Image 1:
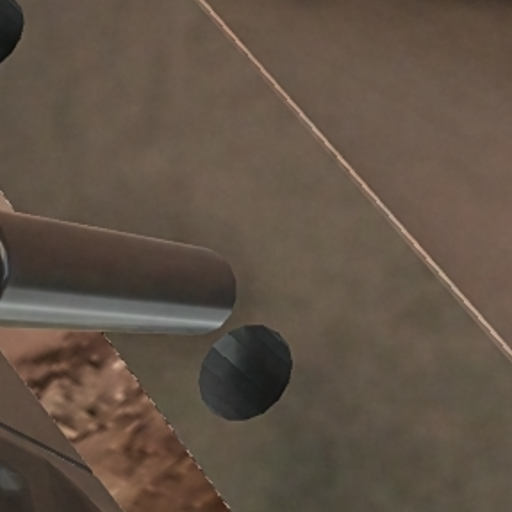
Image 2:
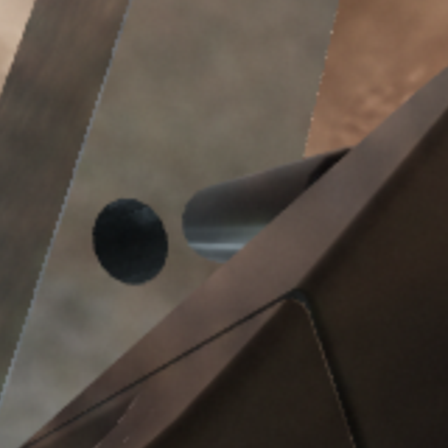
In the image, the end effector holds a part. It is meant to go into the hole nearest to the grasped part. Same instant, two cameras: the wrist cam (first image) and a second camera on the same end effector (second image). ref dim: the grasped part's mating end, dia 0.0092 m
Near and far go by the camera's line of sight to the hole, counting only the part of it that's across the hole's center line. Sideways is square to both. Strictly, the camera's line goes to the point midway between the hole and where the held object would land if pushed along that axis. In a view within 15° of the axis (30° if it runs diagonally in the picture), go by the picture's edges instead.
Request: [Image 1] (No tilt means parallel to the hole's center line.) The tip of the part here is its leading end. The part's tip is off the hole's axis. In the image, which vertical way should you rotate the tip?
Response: Down
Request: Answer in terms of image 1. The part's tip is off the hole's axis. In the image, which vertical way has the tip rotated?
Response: Up
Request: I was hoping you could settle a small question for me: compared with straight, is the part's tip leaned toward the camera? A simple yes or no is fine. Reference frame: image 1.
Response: No
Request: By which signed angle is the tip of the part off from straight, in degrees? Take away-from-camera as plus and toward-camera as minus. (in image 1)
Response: +13°
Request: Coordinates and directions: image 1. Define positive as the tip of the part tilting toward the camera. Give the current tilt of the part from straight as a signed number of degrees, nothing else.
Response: -13
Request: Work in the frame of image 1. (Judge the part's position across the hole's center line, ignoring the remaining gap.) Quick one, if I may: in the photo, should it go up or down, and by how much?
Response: Down, 3.3 mm
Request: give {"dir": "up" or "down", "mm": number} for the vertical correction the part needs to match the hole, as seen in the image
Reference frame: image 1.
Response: {"dir": "down", "mm": 3.3}
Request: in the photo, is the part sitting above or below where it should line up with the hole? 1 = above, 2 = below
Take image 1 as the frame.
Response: 1
